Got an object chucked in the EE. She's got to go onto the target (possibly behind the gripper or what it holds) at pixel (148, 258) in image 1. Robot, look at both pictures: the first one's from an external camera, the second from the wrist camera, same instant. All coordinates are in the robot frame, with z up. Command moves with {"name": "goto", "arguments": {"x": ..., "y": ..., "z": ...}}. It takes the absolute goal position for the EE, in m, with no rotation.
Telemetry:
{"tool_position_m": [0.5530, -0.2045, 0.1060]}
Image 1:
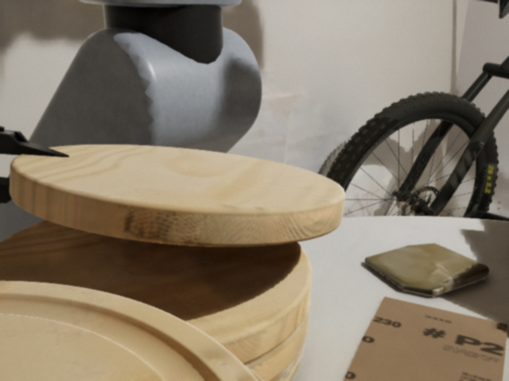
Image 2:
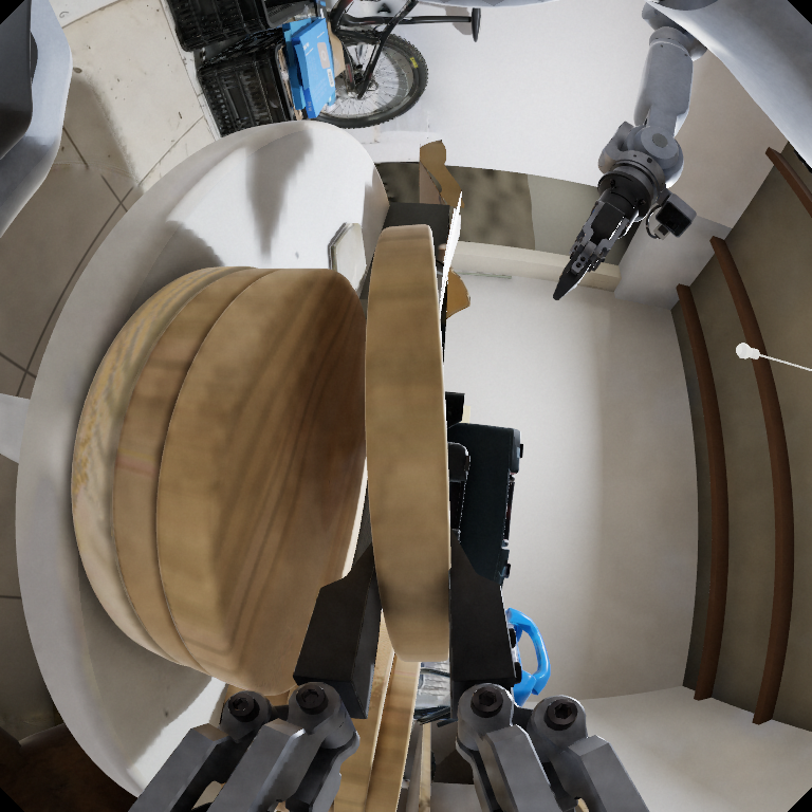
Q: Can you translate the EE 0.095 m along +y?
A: {"name": "goto", "arguments": {"x": 0.5530, "y": -0.1095, "z": 0.1060}}
